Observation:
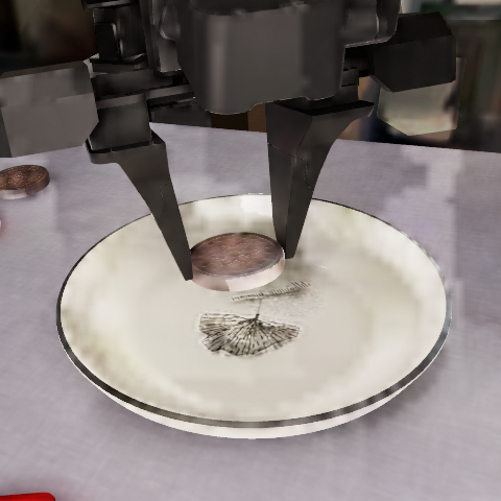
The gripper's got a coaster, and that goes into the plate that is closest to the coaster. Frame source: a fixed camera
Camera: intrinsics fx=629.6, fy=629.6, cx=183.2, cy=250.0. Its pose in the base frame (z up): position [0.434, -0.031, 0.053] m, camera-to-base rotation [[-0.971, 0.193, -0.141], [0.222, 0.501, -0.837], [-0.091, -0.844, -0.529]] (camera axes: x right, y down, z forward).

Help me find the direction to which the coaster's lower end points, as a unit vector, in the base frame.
[0.00, 0.07, -1.00]
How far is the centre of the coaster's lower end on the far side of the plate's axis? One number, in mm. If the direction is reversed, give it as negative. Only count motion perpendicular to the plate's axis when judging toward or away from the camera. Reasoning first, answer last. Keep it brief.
Lower end at [235, 267], plate at [245, 281]
Gap along the axis ≈ 2.9 mm
Pushed straight in, it lands at [235, 272]
Its miss has a component of 10.1 px to the far side
Scale that way ≈ 1.21 px/mm
Offset = 10.1 / 1.21 = 8.3 mm
So: 8.3
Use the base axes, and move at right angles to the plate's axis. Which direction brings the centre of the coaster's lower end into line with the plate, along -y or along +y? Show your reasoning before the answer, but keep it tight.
Move right ≈ 4.5 mm, along [-0.96, 0.27, 0.00]
Move to the far side ≈ -8.4 mm, along [-0.27, -0.96, 0.00]
y: 4.5 × 0.27 + -8.4 × -0.96 = 9.3 mm
So: +y
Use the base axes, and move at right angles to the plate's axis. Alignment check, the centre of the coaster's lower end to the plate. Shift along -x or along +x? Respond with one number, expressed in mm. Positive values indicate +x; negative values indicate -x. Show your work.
Move right ≈ 4.5 mm, along [-0.96, 0.27, 0.00]
Move to the far side ≈ -8.4 mm, along [-0.27, -0.96, 0.00]
x: 4.5 × -0.96 + -8.4 × -0.27 = -2.1 mm
So: -2.1
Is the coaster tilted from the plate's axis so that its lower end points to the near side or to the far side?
Near side
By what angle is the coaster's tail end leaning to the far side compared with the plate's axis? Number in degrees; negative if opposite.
4
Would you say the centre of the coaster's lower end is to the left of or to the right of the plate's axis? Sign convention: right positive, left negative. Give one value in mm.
-4.5
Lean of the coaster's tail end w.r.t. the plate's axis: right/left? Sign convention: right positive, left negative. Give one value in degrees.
-1
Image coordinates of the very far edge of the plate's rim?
[240, 196]
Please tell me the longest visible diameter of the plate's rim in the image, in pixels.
382 px
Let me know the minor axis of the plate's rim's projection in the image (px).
223 px
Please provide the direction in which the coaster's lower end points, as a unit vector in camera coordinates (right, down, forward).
[0.11, 0.88, 0.47]
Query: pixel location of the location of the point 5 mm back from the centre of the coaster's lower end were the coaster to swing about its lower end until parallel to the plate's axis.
[234, 258]
